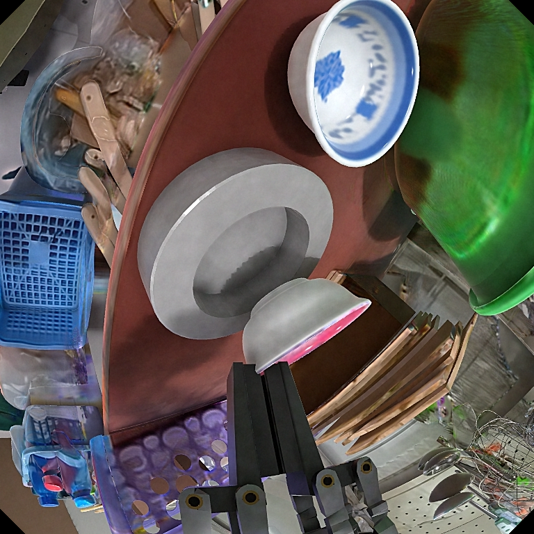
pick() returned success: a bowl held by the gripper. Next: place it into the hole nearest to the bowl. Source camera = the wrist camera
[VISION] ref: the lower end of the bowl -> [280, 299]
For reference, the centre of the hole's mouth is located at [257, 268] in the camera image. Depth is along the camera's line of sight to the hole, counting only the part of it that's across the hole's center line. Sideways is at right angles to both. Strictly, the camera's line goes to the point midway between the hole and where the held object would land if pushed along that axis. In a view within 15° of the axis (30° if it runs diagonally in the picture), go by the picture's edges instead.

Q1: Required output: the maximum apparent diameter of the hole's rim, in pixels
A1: 138 px

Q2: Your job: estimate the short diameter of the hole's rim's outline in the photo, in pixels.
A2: 82 px

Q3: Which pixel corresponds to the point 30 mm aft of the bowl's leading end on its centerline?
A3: [306, 339]

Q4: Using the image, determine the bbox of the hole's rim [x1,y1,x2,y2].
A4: [192, 206, 309, 317]

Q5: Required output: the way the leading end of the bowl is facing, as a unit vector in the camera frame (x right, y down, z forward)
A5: [-0.50, -0.75, 0.42]

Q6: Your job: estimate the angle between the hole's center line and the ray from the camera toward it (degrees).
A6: 55°

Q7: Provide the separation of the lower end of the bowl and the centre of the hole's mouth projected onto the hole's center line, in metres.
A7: 0.0074 m

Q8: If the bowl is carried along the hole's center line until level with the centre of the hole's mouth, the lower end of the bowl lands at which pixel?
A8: [273, 291]

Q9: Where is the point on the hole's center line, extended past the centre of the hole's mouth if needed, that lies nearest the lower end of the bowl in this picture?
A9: [265, 277]

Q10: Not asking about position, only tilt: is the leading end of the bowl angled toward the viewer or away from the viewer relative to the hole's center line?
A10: toward

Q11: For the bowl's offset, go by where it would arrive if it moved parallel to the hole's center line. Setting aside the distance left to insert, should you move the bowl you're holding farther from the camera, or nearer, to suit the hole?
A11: Nearer

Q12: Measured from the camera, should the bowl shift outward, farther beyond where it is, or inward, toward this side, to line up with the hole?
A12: Inward

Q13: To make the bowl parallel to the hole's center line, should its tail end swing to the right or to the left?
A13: right

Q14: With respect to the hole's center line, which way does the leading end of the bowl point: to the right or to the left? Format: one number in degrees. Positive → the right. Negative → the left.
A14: 8
